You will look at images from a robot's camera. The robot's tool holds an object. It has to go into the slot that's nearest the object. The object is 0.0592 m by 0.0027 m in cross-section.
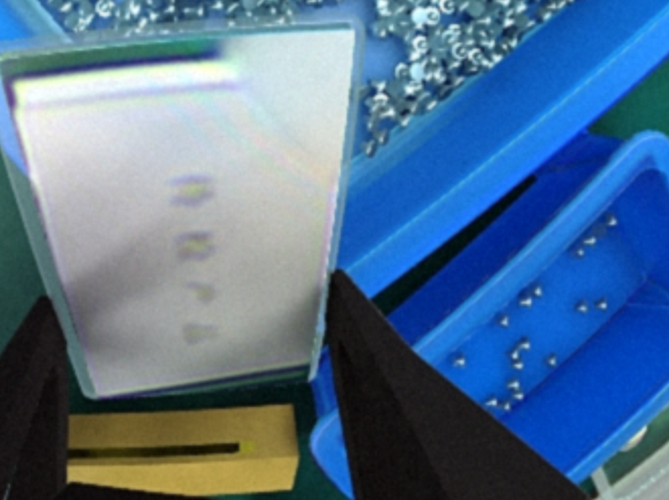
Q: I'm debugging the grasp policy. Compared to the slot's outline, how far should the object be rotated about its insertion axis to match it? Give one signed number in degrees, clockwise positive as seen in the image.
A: 2°
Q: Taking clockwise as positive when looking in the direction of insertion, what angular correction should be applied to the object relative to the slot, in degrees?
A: 2°
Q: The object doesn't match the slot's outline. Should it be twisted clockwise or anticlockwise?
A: clockwise
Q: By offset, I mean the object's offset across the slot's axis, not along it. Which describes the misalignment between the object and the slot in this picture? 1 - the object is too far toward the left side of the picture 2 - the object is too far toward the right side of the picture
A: 2
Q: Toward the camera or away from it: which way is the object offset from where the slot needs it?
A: Toward
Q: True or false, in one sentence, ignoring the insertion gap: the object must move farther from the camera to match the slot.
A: True, it must move farther from the camera.
